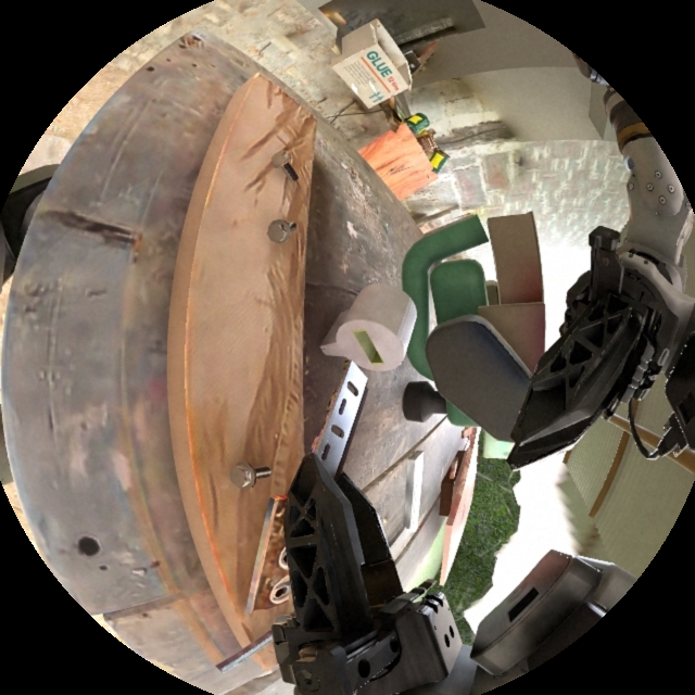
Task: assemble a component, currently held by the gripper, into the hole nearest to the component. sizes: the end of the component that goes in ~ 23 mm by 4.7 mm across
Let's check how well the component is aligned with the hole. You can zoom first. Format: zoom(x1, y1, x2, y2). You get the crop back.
zoom(260, 280, 450, 470)
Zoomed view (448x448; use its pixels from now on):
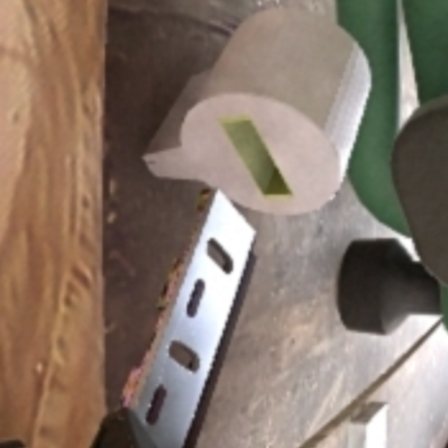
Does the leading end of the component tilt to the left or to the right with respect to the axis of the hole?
Left
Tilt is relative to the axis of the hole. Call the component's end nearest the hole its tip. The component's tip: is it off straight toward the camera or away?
Toward, by 5°.
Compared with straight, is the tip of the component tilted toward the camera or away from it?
The tip is tilted 5° toward the camera.
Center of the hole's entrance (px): (258, 159)
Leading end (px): (233, 215)
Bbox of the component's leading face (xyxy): [202, 187, 255, 240]
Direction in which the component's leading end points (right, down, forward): [0.31, -0.78, 0.54]
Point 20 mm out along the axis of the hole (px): (231, 217)
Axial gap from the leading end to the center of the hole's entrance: 20 mm
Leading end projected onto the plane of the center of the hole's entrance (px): (259, 159)
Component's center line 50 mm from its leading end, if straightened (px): (148, 398)
